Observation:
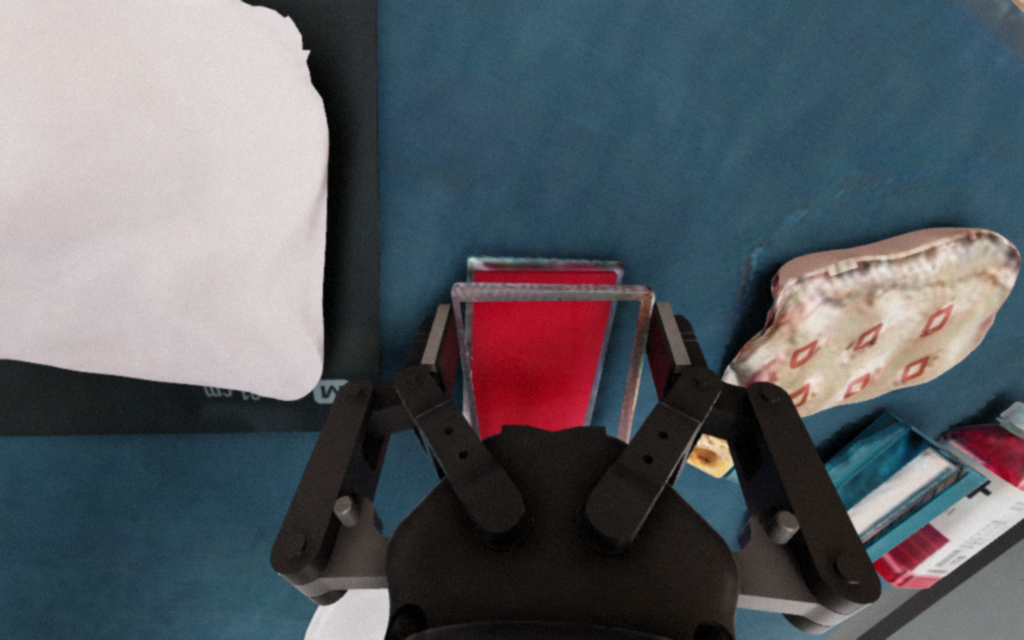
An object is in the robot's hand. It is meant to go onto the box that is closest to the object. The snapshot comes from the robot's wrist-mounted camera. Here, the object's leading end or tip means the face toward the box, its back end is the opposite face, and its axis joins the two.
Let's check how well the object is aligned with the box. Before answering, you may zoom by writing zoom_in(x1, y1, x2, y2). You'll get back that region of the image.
zoom_in(340, 40, 810, 510)
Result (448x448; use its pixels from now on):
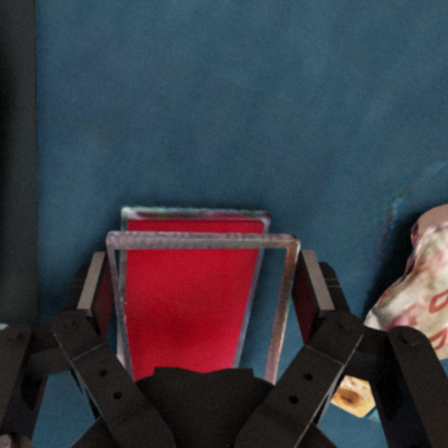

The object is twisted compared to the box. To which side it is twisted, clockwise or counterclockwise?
Counterclockwise

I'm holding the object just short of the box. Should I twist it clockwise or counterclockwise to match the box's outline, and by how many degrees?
Clockwise, 8 degrees.

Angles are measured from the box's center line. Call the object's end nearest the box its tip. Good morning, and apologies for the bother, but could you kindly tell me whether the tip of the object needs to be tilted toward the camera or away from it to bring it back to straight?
Away

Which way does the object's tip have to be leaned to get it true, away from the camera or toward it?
Away

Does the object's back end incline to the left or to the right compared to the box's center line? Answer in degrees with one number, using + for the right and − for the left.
-15

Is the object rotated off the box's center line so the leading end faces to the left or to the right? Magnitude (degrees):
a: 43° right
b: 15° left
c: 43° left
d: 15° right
d

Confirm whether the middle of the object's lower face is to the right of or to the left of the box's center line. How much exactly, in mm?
1.8 mm right

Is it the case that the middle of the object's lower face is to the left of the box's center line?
No

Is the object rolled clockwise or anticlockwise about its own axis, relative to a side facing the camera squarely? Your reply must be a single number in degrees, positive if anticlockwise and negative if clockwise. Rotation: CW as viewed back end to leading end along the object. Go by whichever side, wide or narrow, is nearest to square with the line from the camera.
-2

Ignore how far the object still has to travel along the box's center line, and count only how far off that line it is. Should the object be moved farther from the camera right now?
Yes

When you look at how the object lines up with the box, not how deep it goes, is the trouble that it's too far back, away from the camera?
No
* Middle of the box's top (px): [186, 313]
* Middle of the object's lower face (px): [200, 339]
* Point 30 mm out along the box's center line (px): [200, 348]
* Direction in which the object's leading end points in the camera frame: [0.05, -0.58, 0.81]
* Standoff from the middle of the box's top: 27.6 mm
